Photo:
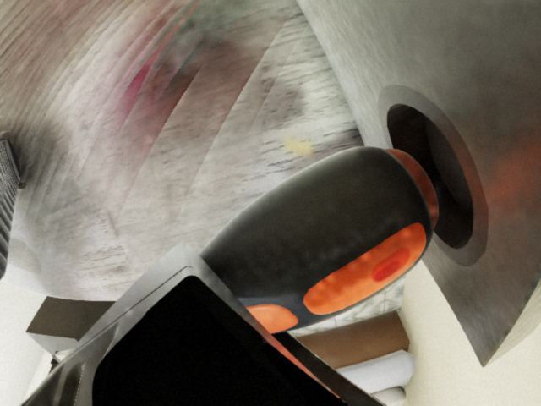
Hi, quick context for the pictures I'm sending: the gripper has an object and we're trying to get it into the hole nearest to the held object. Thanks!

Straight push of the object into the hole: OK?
No. Swing the object's back end 5 degrees toward the top of the picture, pivoting on its leading end. Then guide it straight in.
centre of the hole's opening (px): (425, 177)
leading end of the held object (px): (425, 179)
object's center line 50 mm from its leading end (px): (239, 286)
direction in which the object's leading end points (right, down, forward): [0.83, -0.51, -0.21]

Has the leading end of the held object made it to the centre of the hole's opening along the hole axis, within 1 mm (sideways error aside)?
yes
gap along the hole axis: 0.0 mm
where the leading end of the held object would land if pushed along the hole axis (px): (425, 179)
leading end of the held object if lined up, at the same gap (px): (425, 177)
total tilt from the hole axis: 5 degrees
